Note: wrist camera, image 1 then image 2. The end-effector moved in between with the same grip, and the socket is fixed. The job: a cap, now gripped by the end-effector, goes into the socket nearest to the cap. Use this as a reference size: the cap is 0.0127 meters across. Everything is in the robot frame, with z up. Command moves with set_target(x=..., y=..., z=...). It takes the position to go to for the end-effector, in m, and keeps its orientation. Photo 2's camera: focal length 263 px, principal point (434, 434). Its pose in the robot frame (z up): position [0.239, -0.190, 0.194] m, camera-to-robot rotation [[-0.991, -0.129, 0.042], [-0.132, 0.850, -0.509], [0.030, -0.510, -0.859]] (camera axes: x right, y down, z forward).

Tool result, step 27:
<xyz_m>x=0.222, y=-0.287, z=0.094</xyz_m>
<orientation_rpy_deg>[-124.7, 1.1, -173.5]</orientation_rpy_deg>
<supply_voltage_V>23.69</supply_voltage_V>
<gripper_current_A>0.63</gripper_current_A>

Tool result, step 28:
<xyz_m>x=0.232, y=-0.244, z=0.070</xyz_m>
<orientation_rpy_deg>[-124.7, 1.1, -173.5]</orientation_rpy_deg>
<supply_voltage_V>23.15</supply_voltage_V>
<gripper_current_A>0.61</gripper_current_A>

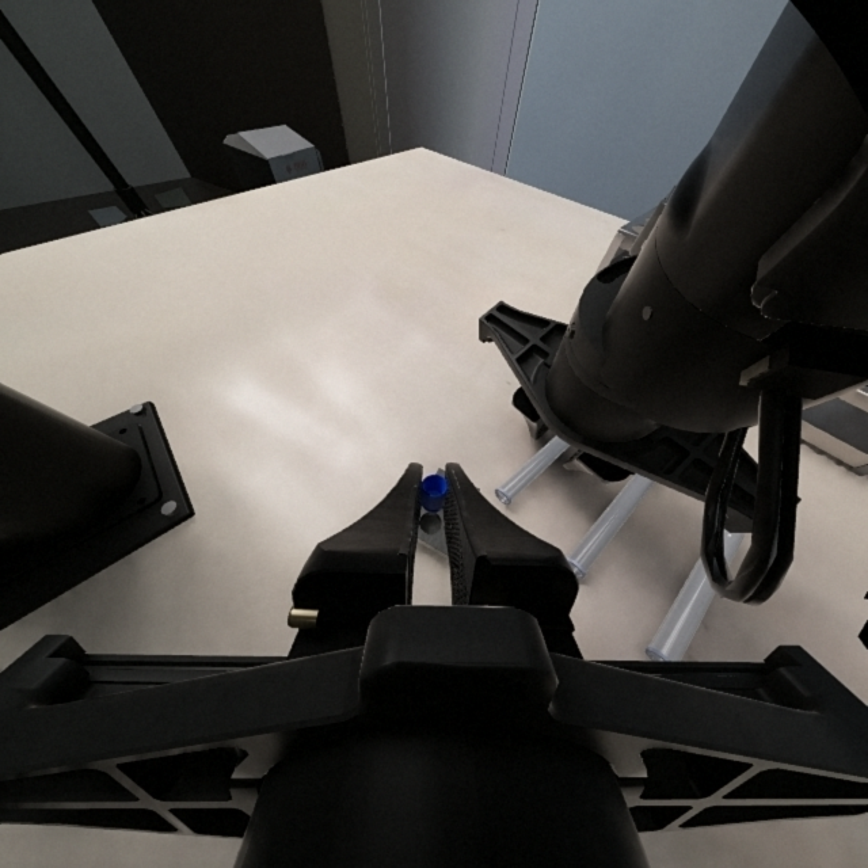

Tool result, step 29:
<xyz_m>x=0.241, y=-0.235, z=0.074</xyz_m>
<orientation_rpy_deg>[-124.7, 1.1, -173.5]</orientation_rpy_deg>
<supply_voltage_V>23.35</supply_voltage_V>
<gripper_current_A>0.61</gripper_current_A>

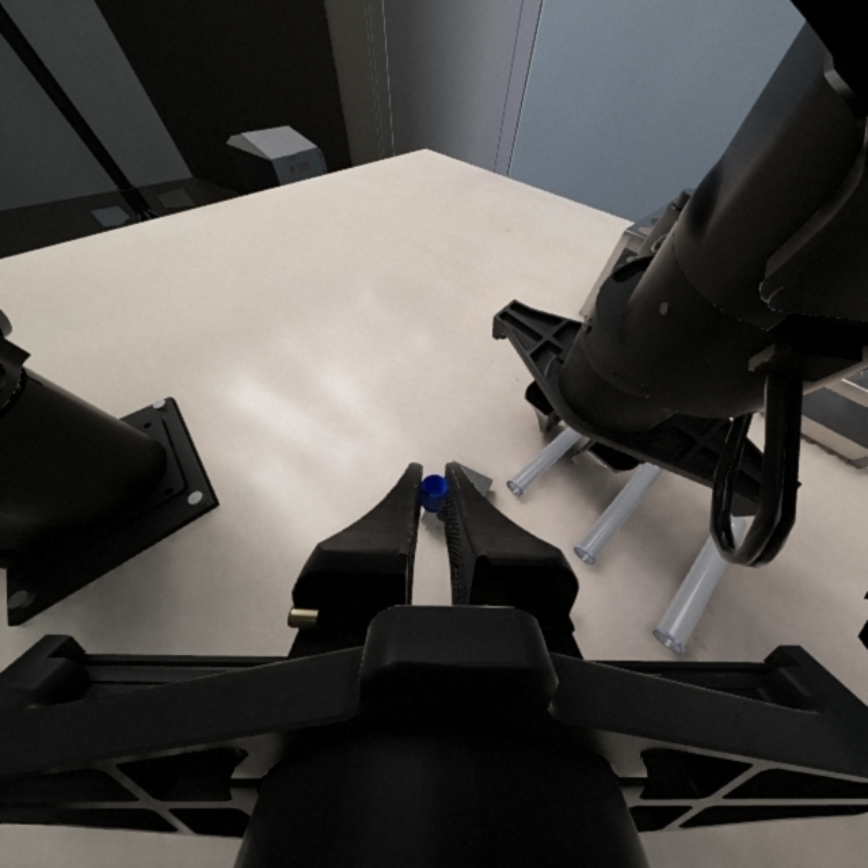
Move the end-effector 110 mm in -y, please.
set_target(x=0.241, y=-0.345, z=0.074)
